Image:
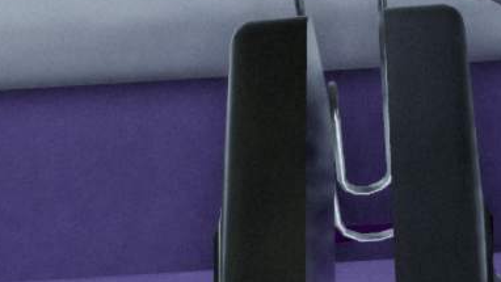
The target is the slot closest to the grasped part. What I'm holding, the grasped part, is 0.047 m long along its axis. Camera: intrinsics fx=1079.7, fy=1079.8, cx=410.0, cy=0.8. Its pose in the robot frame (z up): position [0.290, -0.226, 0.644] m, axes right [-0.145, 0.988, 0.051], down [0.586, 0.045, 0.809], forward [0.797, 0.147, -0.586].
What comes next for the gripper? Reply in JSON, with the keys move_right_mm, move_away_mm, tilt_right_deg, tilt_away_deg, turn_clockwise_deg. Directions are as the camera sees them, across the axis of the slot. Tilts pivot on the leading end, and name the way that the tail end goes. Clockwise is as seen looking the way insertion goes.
{"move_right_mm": -2.1, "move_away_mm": 1.6, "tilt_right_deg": -1, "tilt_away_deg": -11, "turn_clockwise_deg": 0}
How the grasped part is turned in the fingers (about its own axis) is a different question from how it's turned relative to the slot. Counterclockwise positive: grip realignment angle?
-8°
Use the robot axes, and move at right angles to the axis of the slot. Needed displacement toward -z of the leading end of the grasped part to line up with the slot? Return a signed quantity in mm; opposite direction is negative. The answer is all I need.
1.4
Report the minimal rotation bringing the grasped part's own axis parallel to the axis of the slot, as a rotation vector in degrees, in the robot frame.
[-2, 11, 0]
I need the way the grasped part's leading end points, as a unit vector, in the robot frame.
[0.96, 0.18, 0.20]
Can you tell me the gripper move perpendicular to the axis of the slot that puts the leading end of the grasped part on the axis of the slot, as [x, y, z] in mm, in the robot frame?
[0.4, -2.2, -1.4]
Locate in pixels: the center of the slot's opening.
[360, 233]
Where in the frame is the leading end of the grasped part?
[378, 239]
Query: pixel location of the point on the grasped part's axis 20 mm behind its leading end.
[366, 128]
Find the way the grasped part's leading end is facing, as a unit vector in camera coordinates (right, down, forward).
[0.04, 0.73, 0.68]
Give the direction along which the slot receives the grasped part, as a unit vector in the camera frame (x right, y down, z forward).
[0.03, 0.58, 0.81]
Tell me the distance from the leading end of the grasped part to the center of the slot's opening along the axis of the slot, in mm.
1.0 mm
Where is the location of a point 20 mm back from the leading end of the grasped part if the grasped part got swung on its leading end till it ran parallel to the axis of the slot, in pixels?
[368, 160]
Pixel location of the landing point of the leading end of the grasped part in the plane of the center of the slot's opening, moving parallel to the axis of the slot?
[379, 242]
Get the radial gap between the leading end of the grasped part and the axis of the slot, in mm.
2.7 mm
